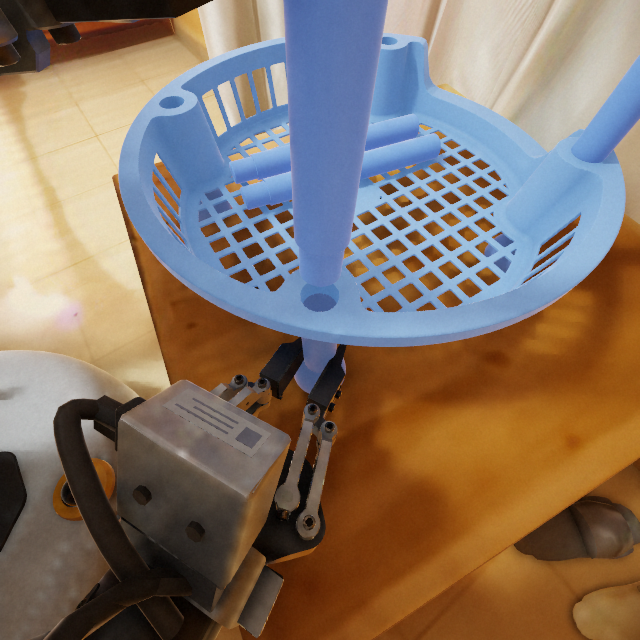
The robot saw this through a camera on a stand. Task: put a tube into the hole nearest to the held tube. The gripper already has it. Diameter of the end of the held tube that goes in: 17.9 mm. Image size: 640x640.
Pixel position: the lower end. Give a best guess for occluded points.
(320, 271)

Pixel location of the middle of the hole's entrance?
(319, 295)

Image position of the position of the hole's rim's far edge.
(319, 279)

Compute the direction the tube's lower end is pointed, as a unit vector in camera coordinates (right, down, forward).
[-0.04, 0.54, 0.84]

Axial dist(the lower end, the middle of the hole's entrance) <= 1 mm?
No

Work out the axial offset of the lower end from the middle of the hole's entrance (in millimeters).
18.5

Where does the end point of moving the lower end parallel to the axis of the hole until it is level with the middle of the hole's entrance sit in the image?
(320, 296)

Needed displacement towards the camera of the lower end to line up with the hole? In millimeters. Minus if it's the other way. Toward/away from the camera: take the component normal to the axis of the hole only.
-0.5

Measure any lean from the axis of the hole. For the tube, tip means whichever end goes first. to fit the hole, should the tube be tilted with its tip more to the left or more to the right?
right
